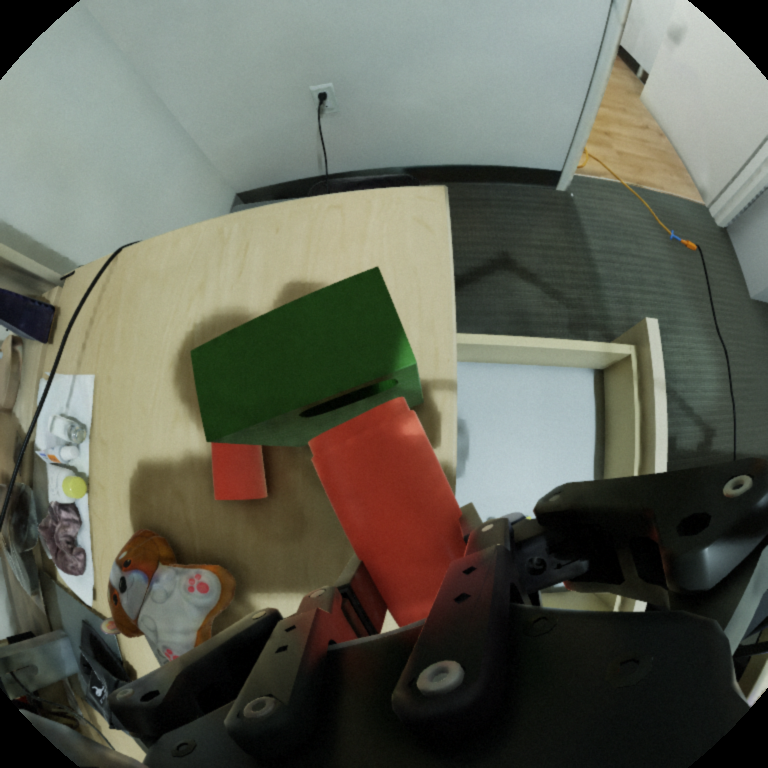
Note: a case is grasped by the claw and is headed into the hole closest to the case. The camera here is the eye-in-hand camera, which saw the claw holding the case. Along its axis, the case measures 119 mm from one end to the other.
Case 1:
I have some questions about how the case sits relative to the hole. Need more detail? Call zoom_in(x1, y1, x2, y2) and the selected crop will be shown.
zoom_in(160, 310, 550, 700)
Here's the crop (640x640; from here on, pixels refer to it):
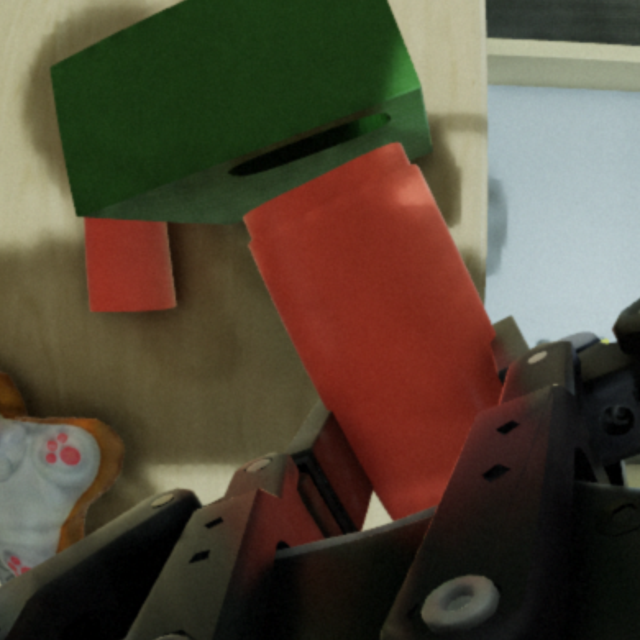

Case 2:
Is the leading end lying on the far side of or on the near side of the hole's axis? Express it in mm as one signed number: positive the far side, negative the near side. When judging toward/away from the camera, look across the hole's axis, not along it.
-10.7

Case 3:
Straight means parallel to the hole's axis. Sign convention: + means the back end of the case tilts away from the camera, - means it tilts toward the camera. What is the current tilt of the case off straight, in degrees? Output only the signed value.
-2

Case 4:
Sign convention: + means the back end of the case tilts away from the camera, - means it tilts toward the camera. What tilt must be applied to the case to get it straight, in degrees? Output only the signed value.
+2

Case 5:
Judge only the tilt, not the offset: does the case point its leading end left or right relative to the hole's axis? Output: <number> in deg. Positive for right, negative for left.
-6
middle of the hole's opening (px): (309, 146)
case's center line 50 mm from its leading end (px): (415, 379)
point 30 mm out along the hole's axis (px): (347, 260)
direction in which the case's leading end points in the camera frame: [-0.42, -0.87, 0.24]
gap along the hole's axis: 11.3 mm
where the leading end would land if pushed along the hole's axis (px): (307, 137)
